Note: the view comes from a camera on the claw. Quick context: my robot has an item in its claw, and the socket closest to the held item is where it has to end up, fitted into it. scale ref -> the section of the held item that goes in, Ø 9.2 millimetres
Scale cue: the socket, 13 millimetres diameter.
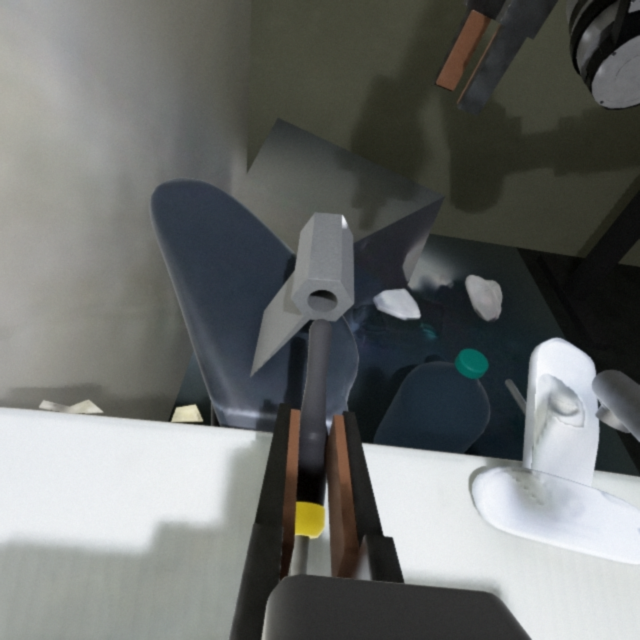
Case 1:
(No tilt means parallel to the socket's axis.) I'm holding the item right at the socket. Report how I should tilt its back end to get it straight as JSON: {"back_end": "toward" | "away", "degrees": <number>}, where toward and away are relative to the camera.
{"back_end": "toward", "degrees": 7.8}
